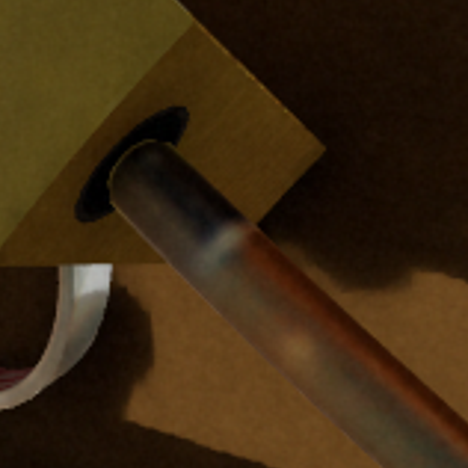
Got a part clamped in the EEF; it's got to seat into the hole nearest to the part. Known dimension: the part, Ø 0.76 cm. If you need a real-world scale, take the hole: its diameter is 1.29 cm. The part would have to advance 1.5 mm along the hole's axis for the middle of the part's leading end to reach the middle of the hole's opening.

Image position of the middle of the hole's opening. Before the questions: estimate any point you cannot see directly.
x=132, y=165

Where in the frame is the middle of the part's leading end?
x=131, y=164

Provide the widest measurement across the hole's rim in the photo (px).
136 px

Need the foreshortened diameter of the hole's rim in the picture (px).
42 px

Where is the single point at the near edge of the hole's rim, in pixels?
x=116, y=148

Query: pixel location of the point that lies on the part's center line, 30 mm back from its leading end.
x=366, y=392

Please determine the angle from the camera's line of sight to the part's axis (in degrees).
62.2°

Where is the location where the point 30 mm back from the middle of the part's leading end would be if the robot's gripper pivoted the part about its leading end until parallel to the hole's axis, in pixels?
x=366, y=396

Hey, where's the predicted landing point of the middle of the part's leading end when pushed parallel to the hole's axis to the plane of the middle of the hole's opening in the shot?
x=120, y=153

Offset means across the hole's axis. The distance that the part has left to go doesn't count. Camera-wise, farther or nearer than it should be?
Nearer

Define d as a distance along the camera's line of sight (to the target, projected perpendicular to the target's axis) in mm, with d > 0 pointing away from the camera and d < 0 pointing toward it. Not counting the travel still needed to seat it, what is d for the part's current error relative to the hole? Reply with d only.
-5

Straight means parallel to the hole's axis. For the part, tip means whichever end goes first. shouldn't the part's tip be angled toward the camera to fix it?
yes

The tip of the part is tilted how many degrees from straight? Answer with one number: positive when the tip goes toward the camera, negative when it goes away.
-9.0°

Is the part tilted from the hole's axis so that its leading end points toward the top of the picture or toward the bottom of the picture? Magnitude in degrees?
down, 0.6°
